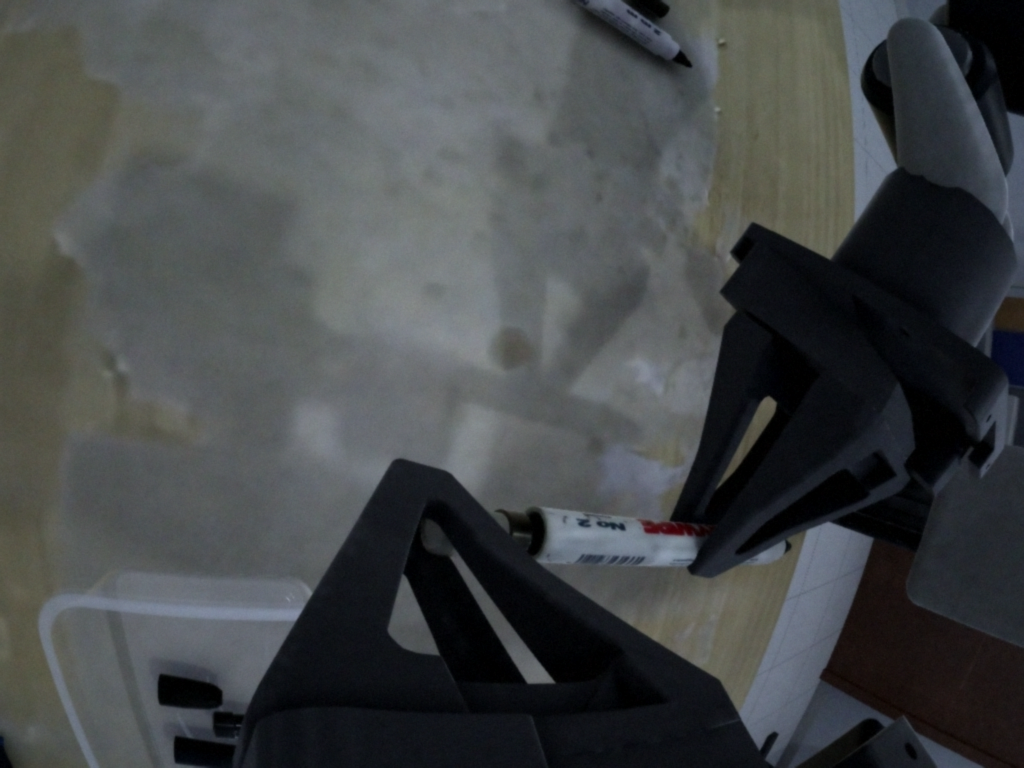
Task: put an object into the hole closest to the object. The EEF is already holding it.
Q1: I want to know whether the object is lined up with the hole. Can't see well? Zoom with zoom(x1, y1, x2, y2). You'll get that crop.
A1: zoom(390, 460, 590, 660)
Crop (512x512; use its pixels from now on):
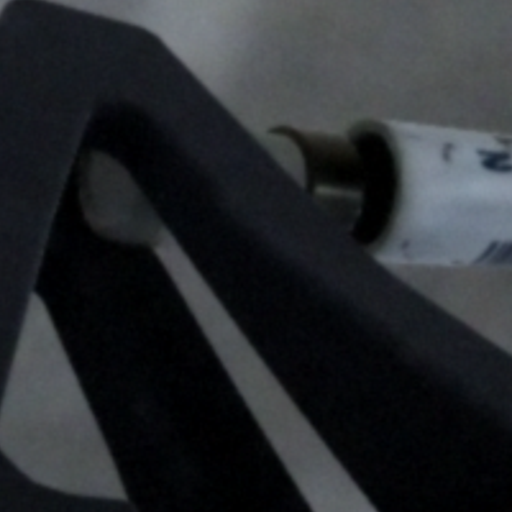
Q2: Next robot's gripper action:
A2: Tilt the object's tail end 7° further from the camera, pivoting on its leading end. Then slide it straight in.
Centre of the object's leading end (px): x=328, y=188
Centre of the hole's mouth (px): x=360, y=188
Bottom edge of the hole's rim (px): x=354, y=248
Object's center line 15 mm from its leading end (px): x=200, y=176
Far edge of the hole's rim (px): x=329, y=185
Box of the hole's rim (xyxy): [329, 130, 394, 247]
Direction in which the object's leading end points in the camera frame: [0.79, 0.24, 0.56]
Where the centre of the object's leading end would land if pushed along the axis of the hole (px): x=362, y=192
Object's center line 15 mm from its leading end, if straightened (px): x=191, y=173
